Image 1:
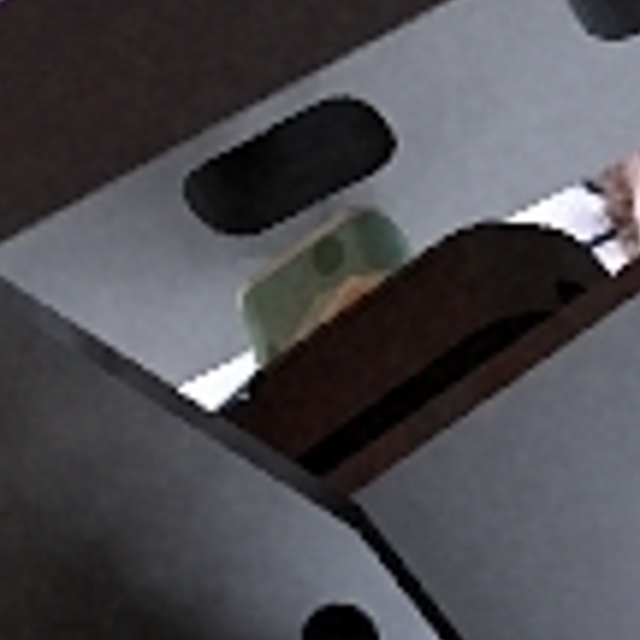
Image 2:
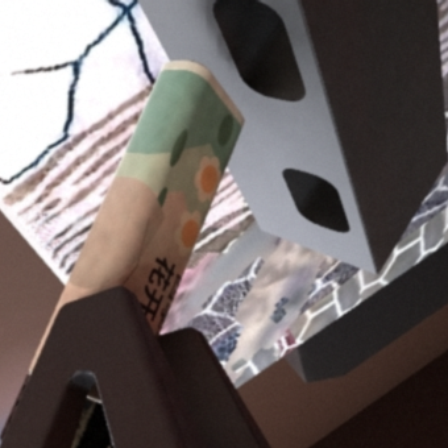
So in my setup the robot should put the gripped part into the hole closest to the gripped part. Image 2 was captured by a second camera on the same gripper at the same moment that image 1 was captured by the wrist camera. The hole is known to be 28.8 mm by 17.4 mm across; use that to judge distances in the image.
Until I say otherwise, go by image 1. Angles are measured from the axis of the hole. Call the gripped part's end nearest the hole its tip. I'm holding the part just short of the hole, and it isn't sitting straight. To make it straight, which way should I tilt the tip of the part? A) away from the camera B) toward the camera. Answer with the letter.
B

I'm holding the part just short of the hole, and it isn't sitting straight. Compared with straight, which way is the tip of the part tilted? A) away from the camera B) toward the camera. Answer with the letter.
A

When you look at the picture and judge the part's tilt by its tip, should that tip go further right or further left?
The tip should go further right.

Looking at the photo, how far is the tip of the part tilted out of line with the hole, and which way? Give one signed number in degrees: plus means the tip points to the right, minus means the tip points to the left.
-3.5°

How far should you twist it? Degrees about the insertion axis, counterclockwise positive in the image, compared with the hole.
-4.0

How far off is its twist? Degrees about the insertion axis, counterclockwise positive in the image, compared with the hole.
+4.0

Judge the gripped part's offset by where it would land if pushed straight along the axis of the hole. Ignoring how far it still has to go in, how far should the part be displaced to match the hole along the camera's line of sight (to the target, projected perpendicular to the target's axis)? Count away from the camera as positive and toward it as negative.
-5.0 mm
